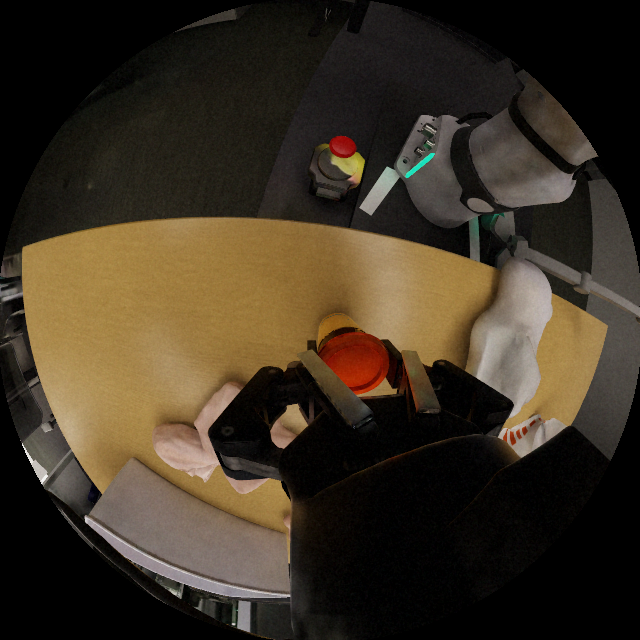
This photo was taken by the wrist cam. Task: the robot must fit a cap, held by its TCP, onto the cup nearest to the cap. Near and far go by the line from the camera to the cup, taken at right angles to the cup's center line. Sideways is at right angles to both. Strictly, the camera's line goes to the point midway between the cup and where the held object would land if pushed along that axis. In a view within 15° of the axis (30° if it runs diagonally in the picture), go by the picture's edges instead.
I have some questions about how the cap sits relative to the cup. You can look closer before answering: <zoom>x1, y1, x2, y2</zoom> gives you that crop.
<zoom>280, 310, 400, 430</zoom>
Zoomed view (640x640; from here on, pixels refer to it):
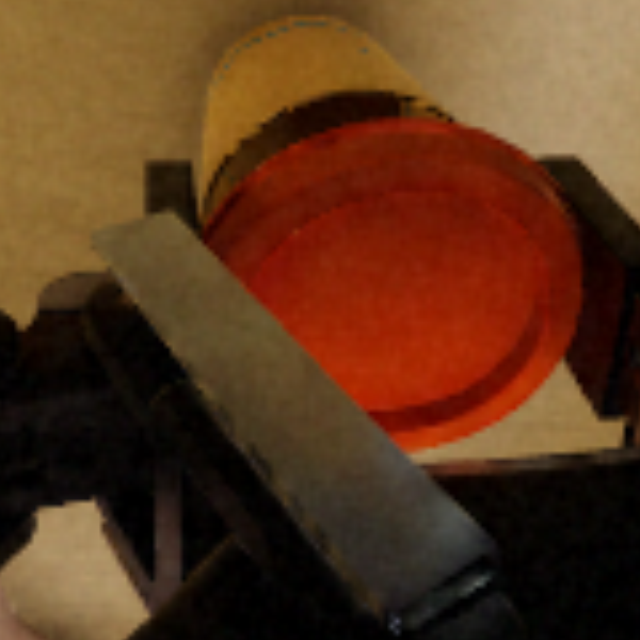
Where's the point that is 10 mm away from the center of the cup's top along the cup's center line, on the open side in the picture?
(371, 261)
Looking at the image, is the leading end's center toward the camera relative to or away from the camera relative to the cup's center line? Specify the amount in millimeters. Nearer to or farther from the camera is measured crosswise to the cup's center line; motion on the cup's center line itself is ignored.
Toward, 0.4 mm
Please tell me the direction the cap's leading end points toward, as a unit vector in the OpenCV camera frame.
[-0.08, -0.45, 0.89]
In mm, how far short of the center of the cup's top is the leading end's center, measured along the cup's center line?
19.2 mm
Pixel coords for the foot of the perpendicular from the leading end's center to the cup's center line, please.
(386, 290)
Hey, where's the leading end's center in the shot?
(386, 287)
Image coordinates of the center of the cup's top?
(355, 233)
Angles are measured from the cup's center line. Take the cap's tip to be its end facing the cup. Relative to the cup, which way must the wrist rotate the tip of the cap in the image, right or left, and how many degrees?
Left, 7 degrees
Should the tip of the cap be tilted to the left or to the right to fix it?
The tip should be tilted to the left.
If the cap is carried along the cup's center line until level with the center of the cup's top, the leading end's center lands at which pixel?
(355, 231)
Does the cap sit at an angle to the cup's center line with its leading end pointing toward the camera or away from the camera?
Toward
